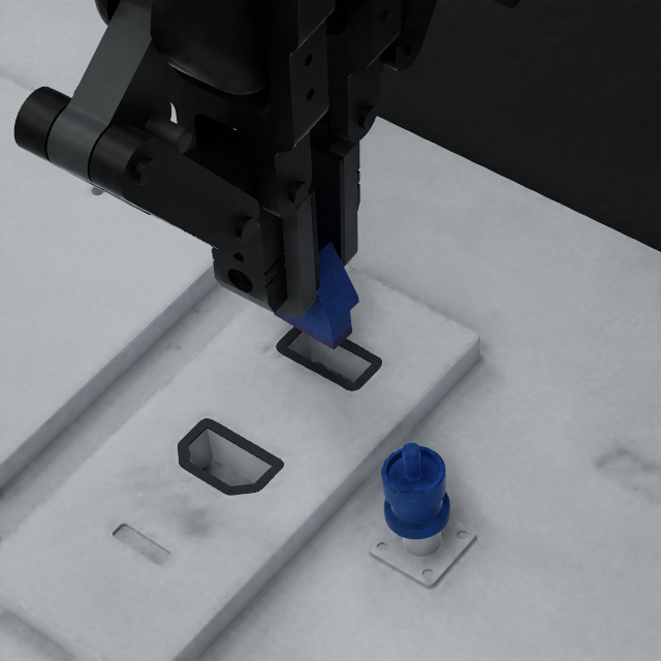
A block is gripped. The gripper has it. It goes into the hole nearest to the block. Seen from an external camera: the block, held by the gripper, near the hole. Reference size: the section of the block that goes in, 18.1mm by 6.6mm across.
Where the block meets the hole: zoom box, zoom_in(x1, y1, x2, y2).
zoom_in(240, 250, 420, 430)
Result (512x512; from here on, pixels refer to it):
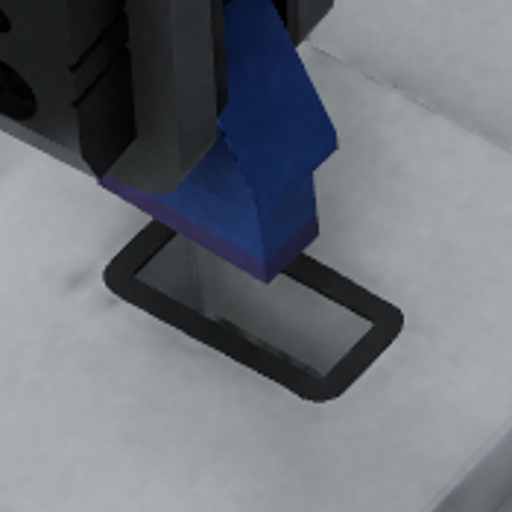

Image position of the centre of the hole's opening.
[253, 298]

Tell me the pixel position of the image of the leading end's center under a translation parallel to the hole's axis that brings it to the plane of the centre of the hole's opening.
[217, 285]

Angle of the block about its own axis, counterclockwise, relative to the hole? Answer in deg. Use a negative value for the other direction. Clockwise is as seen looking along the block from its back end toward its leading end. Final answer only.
-2.0

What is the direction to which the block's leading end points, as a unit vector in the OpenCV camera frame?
[0.09, 0.65, 0.76]

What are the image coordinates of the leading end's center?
[208, 210]

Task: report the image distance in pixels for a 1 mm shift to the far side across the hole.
9.4

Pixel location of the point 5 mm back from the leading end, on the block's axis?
[202, 169]

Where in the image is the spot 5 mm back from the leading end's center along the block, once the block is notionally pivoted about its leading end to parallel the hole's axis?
[203, 168]

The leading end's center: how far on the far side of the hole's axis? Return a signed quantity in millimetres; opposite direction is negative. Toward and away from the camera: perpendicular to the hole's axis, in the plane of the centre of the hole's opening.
1.8

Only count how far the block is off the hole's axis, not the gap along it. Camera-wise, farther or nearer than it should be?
Farther

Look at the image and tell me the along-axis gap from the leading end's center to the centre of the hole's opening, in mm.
9.2 mm

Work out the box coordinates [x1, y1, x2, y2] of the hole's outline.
[129, 216, 378, 381]
